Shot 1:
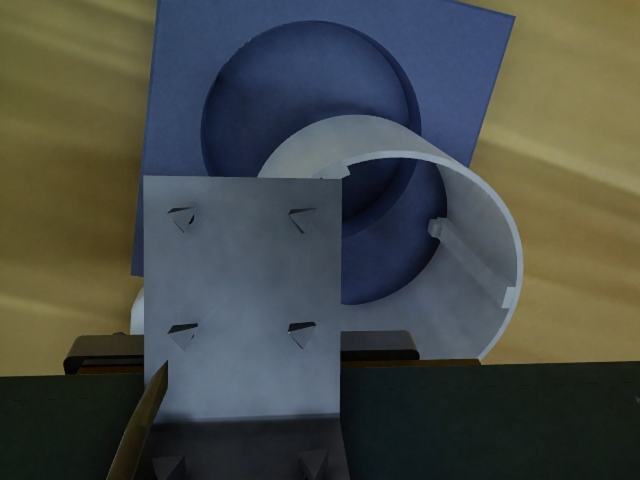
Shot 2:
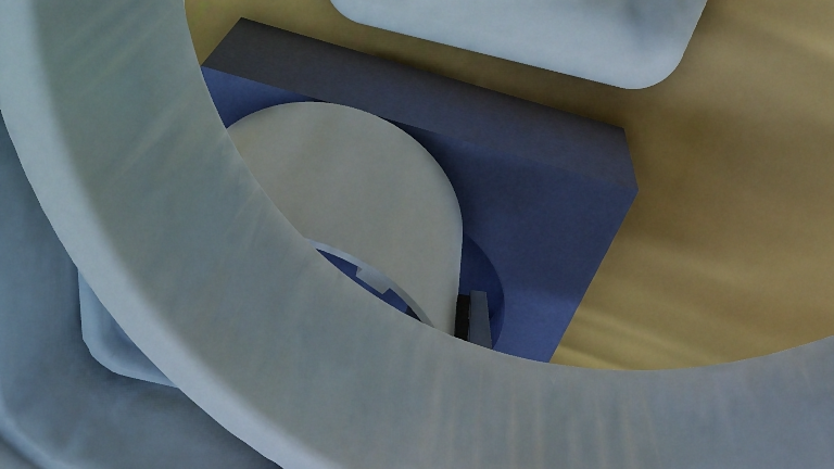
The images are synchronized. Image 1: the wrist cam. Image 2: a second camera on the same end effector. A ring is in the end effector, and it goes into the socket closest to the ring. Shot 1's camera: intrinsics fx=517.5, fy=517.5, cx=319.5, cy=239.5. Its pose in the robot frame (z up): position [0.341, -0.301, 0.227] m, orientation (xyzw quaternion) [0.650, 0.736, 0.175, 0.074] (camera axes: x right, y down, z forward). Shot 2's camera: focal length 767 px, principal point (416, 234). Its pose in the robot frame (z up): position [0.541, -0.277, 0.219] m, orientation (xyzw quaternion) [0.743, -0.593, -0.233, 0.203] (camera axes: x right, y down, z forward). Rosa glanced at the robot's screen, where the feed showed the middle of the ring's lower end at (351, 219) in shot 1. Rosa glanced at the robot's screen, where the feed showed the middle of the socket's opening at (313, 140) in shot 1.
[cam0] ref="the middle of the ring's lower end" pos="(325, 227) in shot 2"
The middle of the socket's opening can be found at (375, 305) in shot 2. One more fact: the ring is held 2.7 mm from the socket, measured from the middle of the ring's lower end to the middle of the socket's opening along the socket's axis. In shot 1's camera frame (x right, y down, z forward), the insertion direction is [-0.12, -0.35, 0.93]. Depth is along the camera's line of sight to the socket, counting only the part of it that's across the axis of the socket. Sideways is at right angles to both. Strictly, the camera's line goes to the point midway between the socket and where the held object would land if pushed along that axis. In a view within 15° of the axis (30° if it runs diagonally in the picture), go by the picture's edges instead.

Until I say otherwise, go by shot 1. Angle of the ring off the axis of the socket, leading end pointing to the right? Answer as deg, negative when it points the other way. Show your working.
Leading end at (351, 219)
50 mm back along its center line: (377, 273)
If it were straight, that would be at (379, 270)
The difference has a component of 3.4 px to the left
At about 3.21 px/mm, that's 3.4 / 3.21 = 1.1 mm
Its rear end leans asin(1.1 / 50) = 1° that way, so its leading end points to the right
Answer: 1

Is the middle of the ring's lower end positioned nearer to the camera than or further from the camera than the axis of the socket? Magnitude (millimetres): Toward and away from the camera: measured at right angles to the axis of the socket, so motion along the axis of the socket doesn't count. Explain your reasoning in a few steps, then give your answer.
Shot 1: leading end at (351, 219), socket at (313, 140)
Shot 2: leading end at (325, 227), socket at (375, 305)
Let g be the gap along the axis, d the offset away from shot 1's camera, and s the offset to the right in shot 1
s ≈ -2.2 mm
In shot 1 it looks 34.4 mm out along the axis: 0.2 g + 0.98 d + 0.03 s = 34.4
In shot 2 it looks -19.5 mm out along the axis: 0.67 g - 0.58 d + 0.46 s = -19.5
Solving: g = 2.4 mm, d = 34.7 mm
Answer: further, 34.7 mm

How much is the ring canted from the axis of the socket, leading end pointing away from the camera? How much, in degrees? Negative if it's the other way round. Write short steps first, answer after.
If it were straight, the ring would be seen about 21° from end-on
It's seen about 22° from end-on
Its rear end leans 22 - 21 = 1° further from the camera, so its leading end points nearer to the camera
Answer: -1

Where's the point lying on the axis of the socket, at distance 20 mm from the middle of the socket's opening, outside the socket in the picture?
(319, 150)

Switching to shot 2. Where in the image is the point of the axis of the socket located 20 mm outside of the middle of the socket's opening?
(365, 348)

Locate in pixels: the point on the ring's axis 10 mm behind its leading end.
(319, 247)

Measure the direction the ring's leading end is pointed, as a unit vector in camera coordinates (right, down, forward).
[0.09, -0.56, 0.82]

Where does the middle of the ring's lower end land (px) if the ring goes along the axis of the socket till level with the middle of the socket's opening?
(327, 222)

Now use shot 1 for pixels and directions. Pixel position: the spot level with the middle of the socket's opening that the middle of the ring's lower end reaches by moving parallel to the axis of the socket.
(350, 217)
